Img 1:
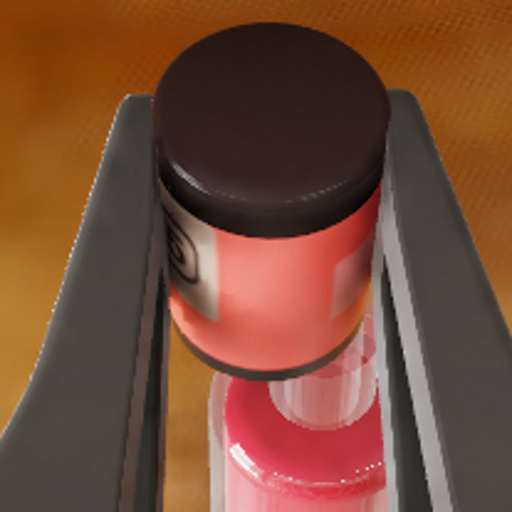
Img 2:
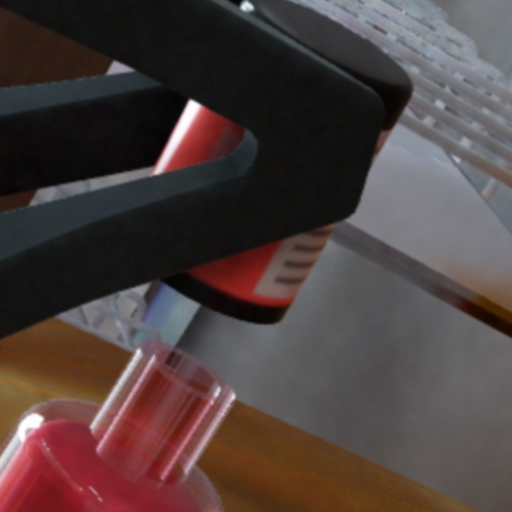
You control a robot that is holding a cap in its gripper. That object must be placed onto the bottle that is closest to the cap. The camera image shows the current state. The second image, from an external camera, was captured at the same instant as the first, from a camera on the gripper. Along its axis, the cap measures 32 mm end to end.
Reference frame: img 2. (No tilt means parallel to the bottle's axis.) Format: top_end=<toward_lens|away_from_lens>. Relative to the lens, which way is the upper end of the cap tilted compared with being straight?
top_end=toward_lens

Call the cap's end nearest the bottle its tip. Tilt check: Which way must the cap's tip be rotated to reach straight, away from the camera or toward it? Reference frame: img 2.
The tip must be rotated 3° toward the camera.

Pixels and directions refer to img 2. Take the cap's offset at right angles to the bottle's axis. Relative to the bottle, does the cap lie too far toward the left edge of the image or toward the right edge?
It lies too far toward the left edge.

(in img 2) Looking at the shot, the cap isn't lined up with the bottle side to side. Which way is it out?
Left

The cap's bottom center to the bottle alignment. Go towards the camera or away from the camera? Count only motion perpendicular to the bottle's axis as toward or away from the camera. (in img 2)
Towards

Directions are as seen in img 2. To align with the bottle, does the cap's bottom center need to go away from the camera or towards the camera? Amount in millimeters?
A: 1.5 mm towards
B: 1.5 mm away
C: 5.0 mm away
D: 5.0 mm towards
D

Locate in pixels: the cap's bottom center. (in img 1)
(267, 293)

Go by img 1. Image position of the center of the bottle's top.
(325, 329)

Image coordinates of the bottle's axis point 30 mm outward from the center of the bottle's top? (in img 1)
(332, 156)

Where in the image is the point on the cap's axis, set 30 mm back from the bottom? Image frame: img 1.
(271, 117)

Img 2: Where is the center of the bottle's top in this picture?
(187, 371)

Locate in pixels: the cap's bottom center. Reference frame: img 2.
(202, 272)

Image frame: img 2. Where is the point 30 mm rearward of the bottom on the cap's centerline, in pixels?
(324, 52)

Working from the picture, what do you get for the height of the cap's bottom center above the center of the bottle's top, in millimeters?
9.7 mm

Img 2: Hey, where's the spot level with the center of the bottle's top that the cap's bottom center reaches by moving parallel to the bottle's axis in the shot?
(161, 340)

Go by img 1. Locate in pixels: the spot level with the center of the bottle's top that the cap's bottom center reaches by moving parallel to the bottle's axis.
(268, 344)

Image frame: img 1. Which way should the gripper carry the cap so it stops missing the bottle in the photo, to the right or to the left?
It should carry it to the right.

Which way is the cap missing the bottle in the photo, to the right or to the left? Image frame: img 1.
It's missing it to the left.
